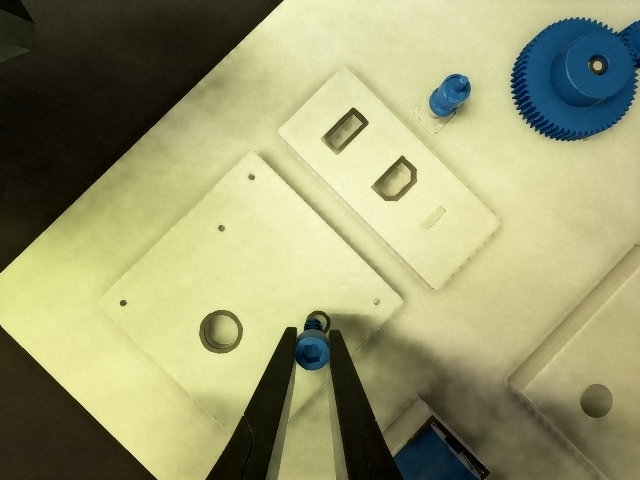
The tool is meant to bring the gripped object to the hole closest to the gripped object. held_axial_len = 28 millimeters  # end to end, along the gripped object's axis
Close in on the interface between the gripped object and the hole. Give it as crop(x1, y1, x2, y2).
crop(280, 290, 380, 390)
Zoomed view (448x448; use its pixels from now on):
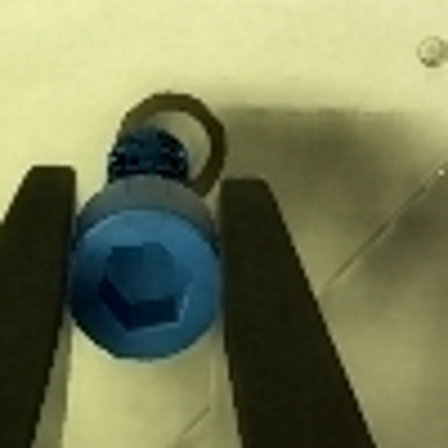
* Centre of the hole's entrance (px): (170, 149)
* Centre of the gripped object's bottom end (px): (148, 165)
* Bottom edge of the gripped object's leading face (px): (148, 205)
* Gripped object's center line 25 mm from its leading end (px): (144, 269)
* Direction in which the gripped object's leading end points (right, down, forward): [-0.01, -0.07, 1.00]
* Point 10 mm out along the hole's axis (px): (172, 173)

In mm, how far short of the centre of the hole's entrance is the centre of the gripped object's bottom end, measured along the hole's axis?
Hard to tell from nearly end-on: roughly 7 to 25 mm. A look from the side would settle it.
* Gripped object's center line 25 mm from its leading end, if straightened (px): (150, 245)
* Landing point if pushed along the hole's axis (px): (147, 124)
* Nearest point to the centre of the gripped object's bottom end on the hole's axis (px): (174, 193)

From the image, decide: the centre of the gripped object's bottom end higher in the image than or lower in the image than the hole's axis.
Higher

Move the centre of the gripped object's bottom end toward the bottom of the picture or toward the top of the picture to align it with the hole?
Down

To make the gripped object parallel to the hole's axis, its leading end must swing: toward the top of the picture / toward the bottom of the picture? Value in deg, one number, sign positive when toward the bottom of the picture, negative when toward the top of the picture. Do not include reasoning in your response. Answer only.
5

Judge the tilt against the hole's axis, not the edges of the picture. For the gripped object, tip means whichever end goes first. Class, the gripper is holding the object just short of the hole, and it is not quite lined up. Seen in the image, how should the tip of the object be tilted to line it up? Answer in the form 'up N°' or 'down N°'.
down 5°
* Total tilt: 5°
